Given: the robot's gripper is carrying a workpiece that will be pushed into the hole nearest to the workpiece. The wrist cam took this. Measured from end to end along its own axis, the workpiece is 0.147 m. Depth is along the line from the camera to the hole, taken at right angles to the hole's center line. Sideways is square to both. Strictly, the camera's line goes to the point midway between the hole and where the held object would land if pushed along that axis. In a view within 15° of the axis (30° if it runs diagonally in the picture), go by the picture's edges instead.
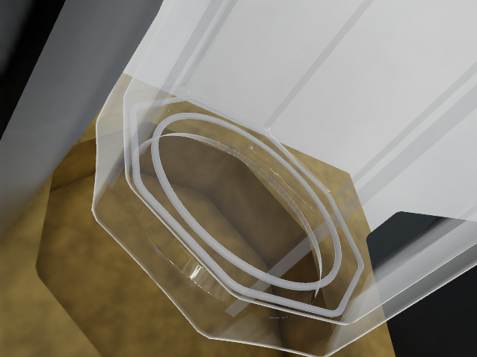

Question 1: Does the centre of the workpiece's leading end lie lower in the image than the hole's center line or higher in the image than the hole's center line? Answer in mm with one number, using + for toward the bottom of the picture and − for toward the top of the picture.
-1.0
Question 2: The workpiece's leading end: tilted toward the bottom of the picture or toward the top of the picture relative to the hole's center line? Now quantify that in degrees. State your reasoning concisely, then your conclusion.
Leading end at [232, 215]
50 mm back along its center line: [394, 33]
If it were straight, that would be at [403, 47]
The difference has a component of 16.5 px toward the top of the picture
At about 5.91 px/mm, that's 16.5 / 5.91 = 2.8 mm
Its back end leans asin(2.8 / 50) = 3° that way, so its leading end points toward the bottom of the picture
So: 3 deg down
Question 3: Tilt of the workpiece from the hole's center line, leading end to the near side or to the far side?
Near side
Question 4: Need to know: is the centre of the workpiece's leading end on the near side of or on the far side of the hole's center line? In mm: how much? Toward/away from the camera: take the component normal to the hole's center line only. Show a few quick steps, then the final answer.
Leading end at [232, 215], hole at [205, 247]
Gap along the axis ≈ 7.4 mm
Pushed straight in, it lands at [214, 233]
Its miss has a component of 16.7 px to the far side
Scale that way ≈ 3.0 px/mm
Offset = 16.7 / 3.0 = 5.6 mm
So: 5.6 mm to the far side
